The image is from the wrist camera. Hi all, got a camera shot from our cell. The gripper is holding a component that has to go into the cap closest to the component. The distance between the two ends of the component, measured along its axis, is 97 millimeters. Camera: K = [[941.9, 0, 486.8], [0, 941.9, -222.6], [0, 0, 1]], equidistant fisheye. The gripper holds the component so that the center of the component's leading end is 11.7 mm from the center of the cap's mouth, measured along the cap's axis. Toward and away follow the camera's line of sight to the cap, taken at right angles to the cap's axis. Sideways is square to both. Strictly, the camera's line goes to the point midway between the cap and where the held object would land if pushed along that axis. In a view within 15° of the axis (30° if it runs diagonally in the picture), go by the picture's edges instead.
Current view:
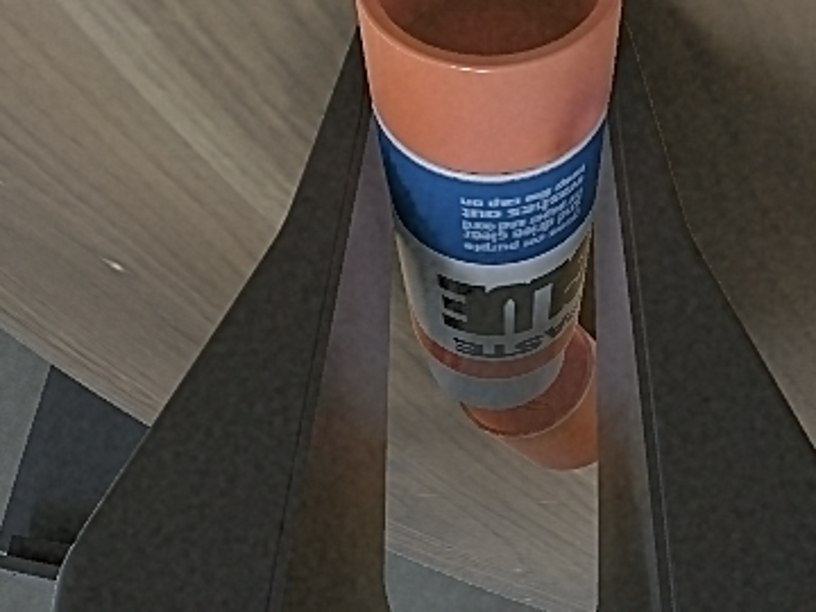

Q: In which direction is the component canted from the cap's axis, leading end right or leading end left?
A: left
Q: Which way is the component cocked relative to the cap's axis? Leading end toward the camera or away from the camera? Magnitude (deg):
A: away, 19 degrees
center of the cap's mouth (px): (522, 370)
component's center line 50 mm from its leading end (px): (492, 209)
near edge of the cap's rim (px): (567, 408)
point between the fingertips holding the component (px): (502, 46)
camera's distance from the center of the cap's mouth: 18.4 cm
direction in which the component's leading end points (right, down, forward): [0.01, 0.84, 0.54]
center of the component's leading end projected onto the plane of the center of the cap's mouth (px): (522, 371)
